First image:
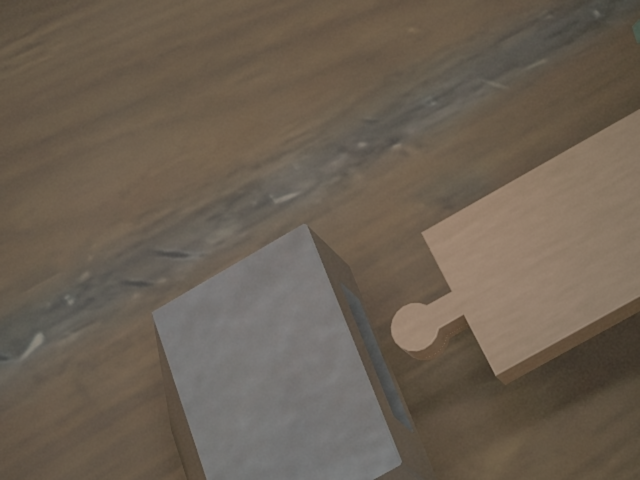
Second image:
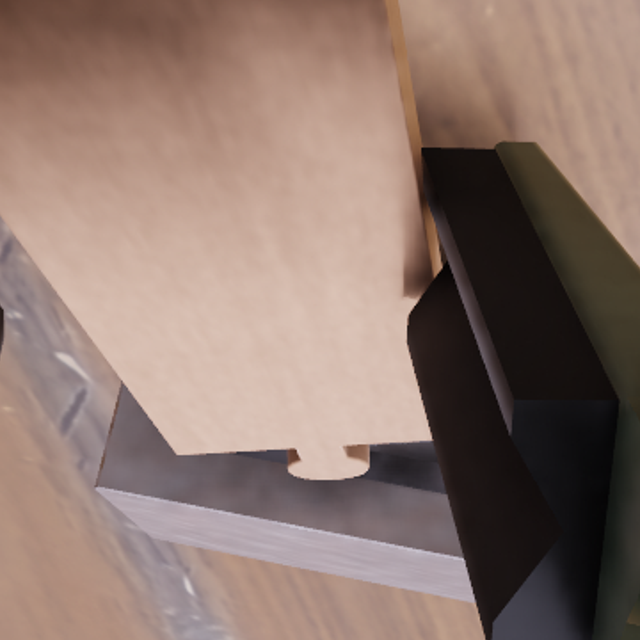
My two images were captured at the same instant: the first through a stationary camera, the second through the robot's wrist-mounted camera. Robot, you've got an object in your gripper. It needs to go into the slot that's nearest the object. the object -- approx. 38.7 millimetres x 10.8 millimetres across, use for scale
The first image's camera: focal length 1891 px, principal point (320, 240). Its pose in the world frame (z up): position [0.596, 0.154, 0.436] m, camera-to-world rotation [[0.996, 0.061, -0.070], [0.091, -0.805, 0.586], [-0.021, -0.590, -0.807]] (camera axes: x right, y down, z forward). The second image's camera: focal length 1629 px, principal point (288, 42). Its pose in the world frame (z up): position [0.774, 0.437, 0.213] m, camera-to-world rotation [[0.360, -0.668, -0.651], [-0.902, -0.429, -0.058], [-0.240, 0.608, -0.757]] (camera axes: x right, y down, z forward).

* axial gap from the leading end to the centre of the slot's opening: 7.0 mm
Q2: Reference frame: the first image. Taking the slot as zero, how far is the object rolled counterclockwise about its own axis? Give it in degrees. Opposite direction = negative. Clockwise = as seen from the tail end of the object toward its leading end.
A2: 13
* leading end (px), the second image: (332, 443)
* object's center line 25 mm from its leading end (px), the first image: (493, 291)
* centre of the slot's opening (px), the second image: (327, 431)
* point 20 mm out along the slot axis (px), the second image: (312, 398)
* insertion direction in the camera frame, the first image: [-0.85, 0.49, 0.20]
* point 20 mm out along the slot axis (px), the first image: (449, 314)
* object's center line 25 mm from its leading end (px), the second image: (309, 390)
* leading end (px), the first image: (399, 343)
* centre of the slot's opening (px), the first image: (375, 355)
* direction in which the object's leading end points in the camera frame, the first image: [-0.86, 0.49, 0.14]
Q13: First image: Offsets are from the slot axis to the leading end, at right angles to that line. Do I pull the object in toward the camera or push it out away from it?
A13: Push it out away from the camera, 3.6 mm.
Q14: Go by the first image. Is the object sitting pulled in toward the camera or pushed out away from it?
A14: Pulled in toward the camera, 3.6 mm.
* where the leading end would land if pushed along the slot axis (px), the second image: (337, 453)
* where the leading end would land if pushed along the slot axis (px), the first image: (373, 358)
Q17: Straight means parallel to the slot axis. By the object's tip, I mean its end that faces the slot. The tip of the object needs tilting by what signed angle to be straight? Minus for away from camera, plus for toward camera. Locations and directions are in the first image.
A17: -3°
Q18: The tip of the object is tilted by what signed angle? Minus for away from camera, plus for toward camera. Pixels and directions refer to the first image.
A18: +3°
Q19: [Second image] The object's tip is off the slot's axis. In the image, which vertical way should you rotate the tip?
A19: Up
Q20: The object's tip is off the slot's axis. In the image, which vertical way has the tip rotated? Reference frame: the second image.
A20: Down
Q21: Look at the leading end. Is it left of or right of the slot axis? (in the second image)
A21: right
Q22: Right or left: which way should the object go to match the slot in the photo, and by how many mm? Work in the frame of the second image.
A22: Left, 1.3 mm
